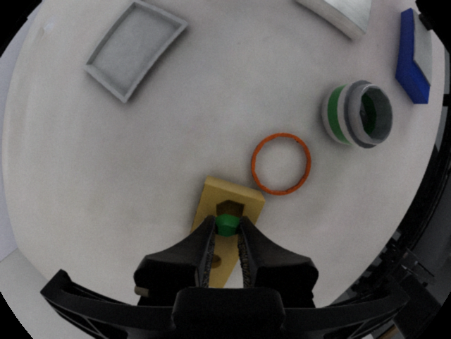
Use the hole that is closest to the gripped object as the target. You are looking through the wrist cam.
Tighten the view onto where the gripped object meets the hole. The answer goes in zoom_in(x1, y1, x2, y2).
zoom_in(170, 180, 270, 280)
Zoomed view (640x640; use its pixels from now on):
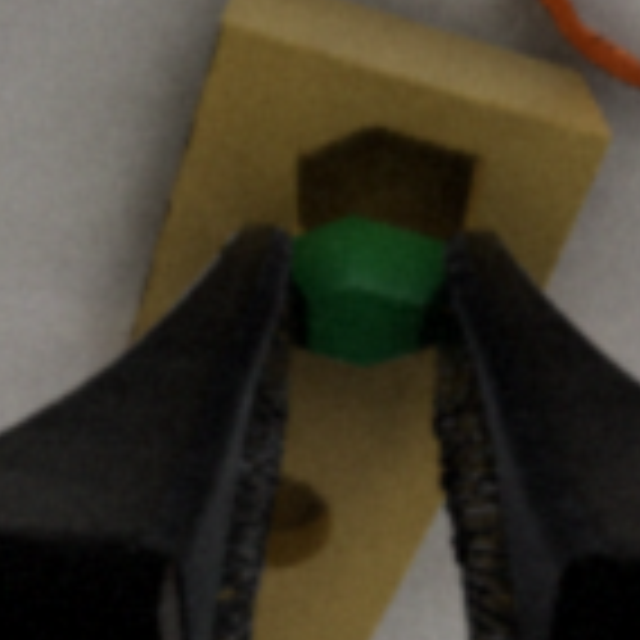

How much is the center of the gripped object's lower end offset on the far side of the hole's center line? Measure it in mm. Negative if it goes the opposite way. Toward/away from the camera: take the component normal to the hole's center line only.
6

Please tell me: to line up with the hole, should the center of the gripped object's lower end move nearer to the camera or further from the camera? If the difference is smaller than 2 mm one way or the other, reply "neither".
Nearer

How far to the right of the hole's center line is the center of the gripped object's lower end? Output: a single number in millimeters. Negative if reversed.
-2

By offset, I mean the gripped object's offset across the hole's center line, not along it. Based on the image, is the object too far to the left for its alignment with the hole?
Yes

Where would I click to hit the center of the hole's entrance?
(383, 209)

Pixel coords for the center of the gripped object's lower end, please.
(363, 267)

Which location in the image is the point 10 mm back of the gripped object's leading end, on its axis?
(362, 313)

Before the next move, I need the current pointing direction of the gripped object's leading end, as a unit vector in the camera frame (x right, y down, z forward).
[0.01, -0.22, 0.97]

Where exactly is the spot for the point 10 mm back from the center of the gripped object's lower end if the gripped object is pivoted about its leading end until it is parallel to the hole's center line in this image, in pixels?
(363, 314)

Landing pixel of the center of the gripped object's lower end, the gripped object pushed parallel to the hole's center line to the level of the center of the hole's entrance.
(363, 251)

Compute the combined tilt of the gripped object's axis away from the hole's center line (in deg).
1
